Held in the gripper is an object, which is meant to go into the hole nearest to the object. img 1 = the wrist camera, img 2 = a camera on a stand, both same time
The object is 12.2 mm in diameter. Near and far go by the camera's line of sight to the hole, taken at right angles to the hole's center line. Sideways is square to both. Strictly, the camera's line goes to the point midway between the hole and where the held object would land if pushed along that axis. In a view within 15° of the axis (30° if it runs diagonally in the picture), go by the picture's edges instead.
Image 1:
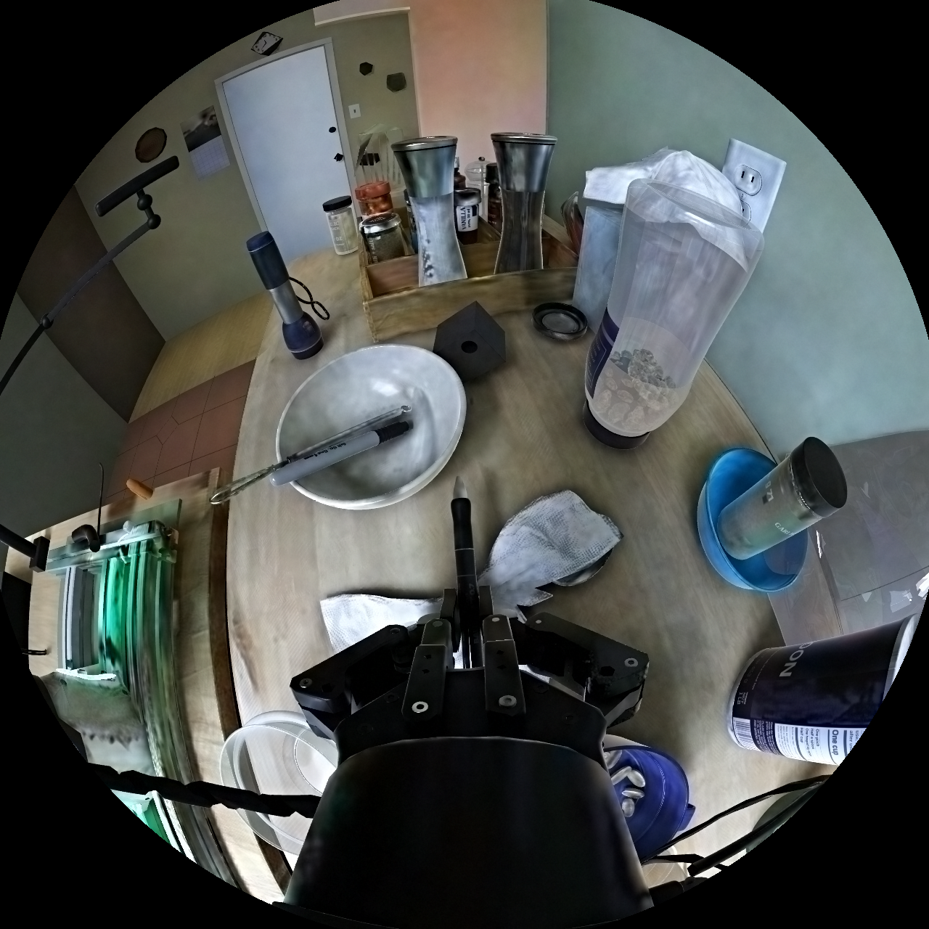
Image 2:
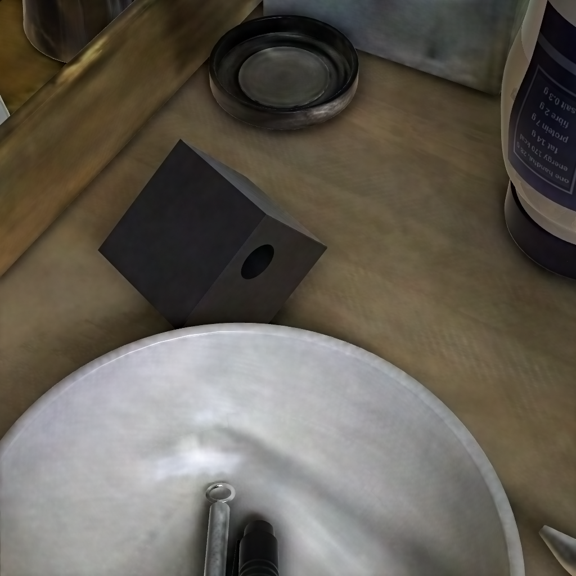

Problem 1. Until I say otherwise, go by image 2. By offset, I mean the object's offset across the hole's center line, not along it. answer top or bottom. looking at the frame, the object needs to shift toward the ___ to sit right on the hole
top
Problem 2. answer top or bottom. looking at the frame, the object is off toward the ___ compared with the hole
bottom
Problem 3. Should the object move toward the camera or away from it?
toward
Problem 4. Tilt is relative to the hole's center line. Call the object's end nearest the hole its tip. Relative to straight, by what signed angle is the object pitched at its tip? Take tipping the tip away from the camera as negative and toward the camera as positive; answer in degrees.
+11°
